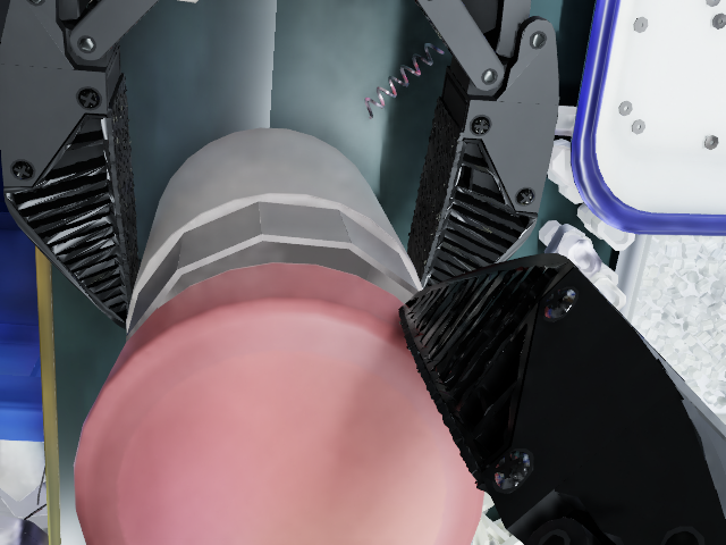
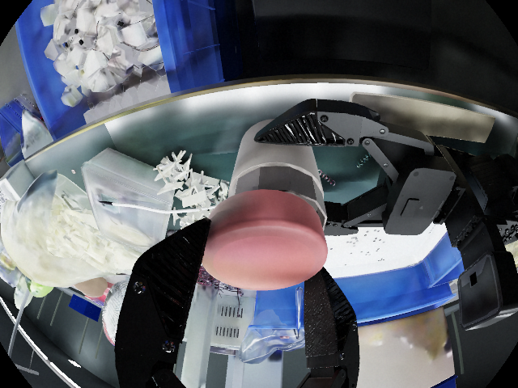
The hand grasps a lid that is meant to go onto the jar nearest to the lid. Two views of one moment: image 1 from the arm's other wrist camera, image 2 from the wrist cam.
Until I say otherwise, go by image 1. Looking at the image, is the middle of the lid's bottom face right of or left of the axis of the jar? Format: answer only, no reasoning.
left

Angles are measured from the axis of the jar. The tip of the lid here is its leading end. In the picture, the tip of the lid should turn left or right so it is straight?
left

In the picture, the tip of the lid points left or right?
right

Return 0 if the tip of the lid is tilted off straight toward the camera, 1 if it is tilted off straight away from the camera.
1

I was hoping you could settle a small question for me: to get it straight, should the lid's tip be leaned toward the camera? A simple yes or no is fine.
Yes

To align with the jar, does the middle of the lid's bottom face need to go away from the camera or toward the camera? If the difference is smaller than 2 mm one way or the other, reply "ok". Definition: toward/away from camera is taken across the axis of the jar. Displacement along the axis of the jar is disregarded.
toward

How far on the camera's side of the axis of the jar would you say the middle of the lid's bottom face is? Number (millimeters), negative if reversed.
-8.4
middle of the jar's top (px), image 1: (287, 386)
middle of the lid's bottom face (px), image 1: (285, 432)
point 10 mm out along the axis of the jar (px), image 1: (289, 410)
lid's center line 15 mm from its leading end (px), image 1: (285, 468)
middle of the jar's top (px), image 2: (275, 227)
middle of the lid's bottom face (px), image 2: (263, 233)
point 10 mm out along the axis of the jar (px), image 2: (275, 238)
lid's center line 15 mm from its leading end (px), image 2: (263, 251)
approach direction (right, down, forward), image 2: [0.06, -0.69, 0.72]
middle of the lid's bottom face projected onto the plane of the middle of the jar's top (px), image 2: (263, 227)
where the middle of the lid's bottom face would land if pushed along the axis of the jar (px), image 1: (284, 419)

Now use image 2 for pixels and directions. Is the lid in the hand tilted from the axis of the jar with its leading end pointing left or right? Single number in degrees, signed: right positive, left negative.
-4

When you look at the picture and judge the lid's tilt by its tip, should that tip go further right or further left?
The tip should go further right.
